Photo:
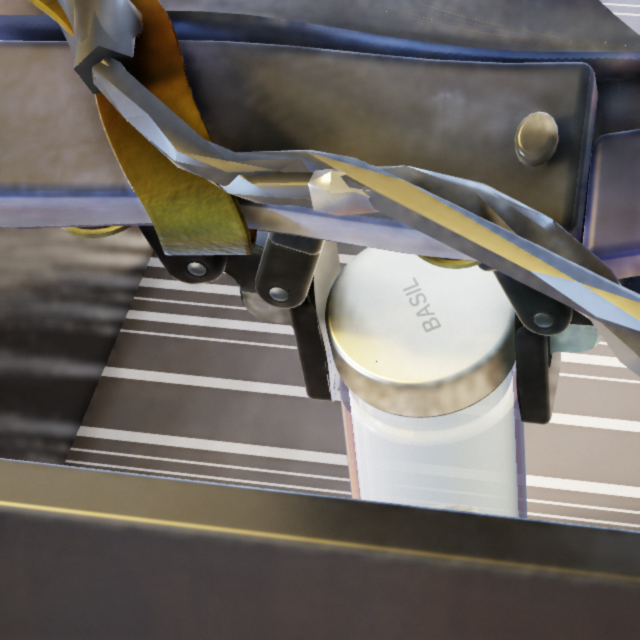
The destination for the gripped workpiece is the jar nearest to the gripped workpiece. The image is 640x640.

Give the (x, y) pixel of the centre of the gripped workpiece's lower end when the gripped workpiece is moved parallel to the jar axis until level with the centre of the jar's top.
(429, 377)

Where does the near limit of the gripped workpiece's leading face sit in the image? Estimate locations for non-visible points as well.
(433, 418)

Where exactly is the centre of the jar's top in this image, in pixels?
(429, 372)

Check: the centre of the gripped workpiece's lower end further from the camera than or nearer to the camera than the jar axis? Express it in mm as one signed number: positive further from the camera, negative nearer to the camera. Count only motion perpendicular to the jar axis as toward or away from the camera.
-1.8

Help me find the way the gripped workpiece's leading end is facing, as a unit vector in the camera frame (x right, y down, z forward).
[0.14, 0.58, 0.80]

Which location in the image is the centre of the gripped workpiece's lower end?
(426, 339)

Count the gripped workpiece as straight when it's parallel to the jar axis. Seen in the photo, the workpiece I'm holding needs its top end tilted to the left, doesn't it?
No

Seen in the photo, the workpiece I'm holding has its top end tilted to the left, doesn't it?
Yes

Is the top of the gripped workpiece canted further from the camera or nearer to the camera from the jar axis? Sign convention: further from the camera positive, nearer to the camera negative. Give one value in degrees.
-10.8

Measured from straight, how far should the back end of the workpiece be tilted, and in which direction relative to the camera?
10.8°, away from the camera
